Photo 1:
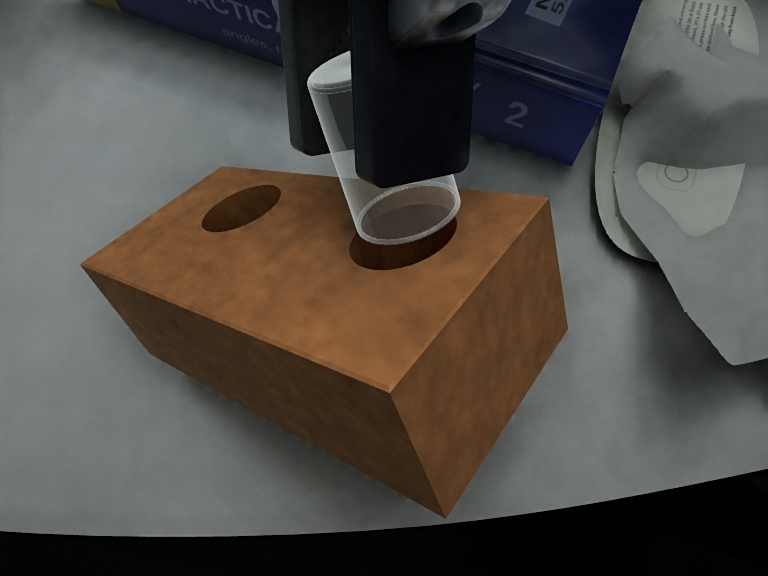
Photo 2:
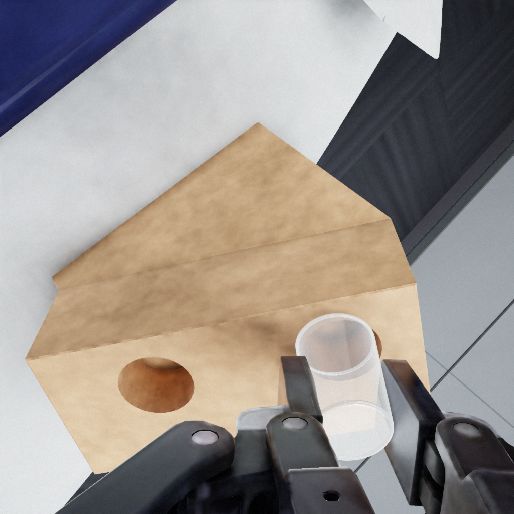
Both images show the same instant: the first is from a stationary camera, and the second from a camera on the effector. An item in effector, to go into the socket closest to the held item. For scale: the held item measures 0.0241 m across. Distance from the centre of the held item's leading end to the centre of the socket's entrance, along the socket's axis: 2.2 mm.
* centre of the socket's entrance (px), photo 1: [401, 234]
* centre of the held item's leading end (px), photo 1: [407, 213]
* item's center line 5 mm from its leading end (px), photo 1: [401, 194]
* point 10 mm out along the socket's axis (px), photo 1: [388, 196]
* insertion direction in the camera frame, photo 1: [0.30, 0.76, 0.58]
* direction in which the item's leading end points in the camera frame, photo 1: [0.29, 0.76, 0.59]
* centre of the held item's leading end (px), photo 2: [335, 344]
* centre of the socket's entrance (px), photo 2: [341, 351]
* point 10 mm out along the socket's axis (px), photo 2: [345, 374]
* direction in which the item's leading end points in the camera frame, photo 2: [-0.01, -0.53, 0.85]
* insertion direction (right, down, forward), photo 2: [0.00, -0.53, 0.85]
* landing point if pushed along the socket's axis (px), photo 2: [334, 339]
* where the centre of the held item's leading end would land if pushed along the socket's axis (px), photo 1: [410, 221]

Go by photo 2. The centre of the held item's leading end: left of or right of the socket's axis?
left

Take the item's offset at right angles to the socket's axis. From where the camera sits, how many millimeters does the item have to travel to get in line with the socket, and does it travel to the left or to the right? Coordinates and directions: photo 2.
2 mm, to the right

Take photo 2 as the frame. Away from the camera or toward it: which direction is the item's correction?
Away from the camera.

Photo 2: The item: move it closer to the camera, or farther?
Farther
